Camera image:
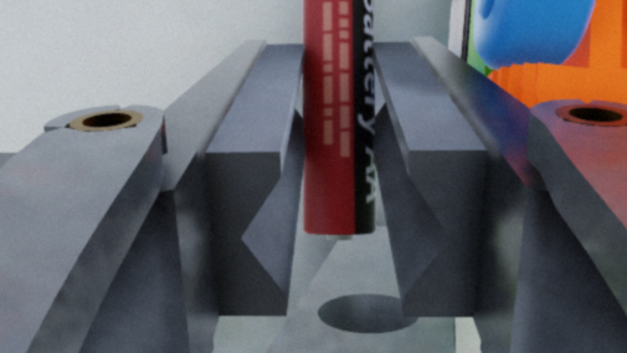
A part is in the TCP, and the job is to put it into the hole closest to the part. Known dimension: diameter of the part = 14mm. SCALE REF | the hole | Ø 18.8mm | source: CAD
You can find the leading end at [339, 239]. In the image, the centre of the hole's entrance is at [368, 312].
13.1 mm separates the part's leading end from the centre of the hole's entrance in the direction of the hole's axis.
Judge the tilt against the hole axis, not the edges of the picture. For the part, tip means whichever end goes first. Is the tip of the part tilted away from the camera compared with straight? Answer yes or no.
no

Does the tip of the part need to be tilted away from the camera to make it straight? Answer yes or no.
yes

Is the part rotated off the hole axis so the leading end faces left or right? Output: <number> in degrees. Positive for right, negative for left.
-0.4

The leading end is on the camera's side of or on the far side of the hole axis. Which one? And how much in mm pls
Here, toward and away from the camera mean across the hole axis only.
far side, 3.0 mm

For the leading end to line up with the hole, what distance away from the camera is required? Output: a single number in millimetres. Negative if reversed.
-3.0

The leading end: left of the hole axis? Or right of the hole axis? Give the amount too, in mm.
left, 5.1 mm

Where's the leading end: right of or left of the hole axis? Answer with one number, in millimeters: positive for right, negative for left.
-5.1

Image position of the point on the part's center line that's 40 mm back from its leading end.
[337, 33]

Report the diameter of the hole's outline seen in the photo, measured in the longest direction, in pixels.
102 px

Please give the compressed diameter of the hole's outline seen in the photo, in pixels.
40 px

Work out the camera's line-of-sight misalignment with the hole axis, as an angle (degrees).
67.9°

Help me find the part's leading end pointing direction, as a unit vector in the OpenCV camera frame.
[0.00, 1.00, -0.09]

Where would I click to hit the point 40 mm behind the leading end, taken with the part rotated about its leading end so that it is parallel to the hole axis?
[335, 26]

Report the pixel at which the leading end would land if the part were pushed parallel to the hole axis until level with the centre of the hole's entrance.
[341, 305]
